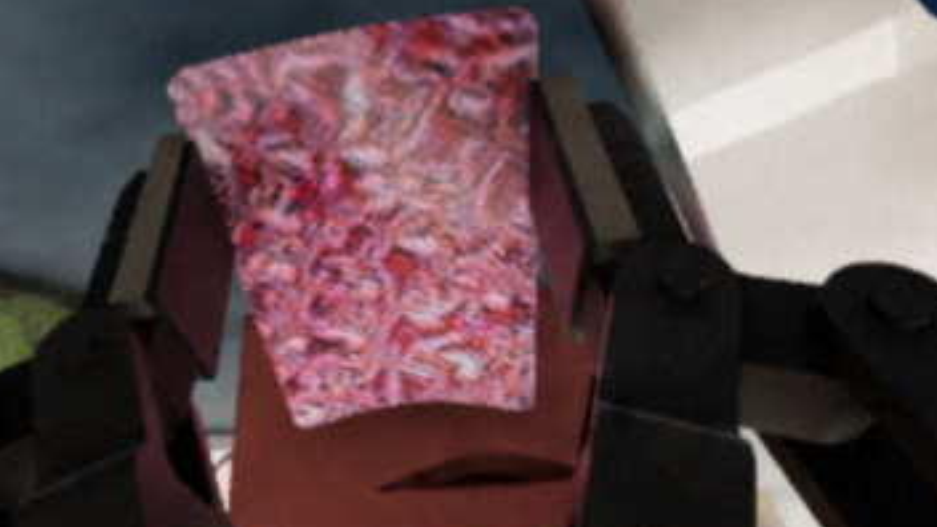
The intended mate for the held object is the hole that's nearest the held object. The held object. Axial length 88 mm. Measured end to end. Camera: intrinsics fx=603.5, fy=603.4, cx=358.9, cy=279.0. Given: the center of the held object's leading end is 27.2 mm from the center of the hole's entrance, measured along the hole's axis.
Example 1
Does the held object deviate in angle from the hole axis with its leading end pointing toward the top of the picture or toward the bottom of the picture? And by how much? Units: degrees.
20 degrees down
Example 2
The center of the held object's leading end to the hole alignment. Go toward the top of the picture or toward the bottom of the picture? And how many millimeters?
7 mm down
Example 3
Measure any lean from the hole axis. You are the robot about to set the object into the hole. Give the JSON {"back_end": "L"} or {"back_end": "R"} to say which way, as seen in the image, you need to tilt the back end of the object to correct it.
{"back_end": "R"}
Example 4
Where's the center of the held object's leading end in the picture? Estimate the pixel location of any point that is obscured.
[413, 411]
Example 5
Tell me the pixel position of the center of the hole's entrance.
[485, 468]
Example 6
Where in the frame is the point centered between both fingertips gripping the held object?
[367, 160]
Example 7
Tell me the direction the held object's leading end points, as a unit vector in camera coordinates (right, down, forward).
[0.17, 0.77, 0.61]
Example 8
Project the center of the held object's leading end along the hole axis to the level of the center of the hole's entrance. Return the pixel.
[419, 443]
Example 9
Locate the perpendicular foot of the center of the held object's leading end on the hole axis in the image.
[489, 439]
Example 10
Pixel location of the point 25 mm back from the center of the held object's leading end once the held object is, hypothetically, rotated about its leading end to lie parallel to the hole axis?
[405, 371]
